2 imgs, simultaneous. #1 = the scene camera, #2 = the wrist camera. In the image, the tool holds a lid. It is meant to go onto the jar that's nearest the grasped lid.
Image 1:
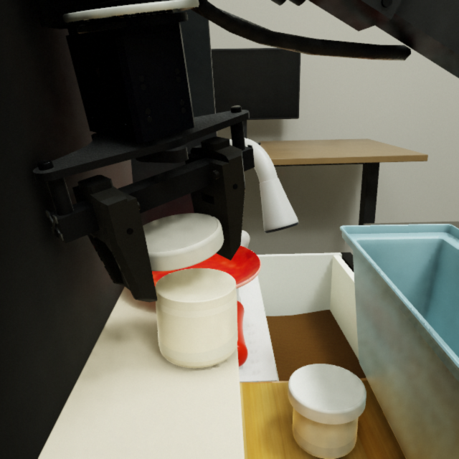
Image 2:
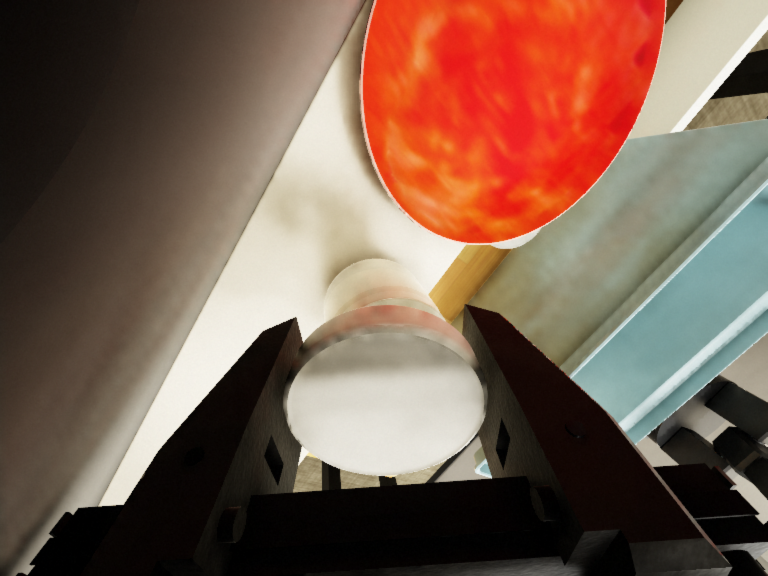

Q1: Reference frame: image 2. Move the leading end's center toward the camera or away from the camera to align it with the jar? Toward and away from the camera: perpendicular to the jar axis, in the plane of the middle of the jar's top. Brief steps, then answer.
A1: Image 2: leading end at [385, 384], jar at [391, 354]
Image 1: leading end at [177, 247], jar at [195, 283]
Let g be the gap along the axis, d the offset away from image 2's camera, and s the offset to the right in image 2
s ≈ -4.2 mm
In image 2 it looks 6.1 mm out along the axis: 0.64 g + 0.77 d + 0.03 s = 6.1
In image 1 it looks 17.3 mm out along the axis: 0.91 g - 0.29 d + 0.29 s = 17.3
Solving: g = 18.1 mm, d = -7.0 mm
Answer: Away

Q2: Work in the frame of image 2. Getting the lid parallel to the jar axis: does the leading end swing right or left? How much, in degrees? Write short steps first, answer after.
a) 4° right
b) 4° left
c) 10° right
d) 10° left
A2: Leading end at [385, 384]
10 mm back along its center line: [386, 418]
If it were straight, that would be at [394, 417]
The difference has a component of 8.2 px left
At about 4.71 px/mm, that's 8.2 / 4.71 = 1.7 mm
Its rear end leans asin(1.7 / 10) = 10° that way, so its leading end points right
Answer: d

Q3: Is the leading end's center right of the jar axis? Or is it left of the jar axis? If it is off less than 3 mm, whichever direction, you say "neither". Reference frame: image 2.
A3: Left
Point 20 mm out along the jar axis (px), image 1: [194, 244]
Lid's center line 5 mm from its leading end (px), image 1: [175, 238]
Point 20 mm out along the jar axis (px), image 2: [409, 404]
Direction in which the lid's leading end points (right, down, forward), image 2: [-0.02, -0.44, 0.90]
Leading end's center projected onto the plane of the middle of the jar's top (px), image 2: [372, 341]
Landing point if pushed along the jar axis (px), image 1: [179, 282]

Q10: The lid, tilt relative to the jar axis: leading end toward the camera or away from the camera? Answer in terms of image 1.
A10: Away
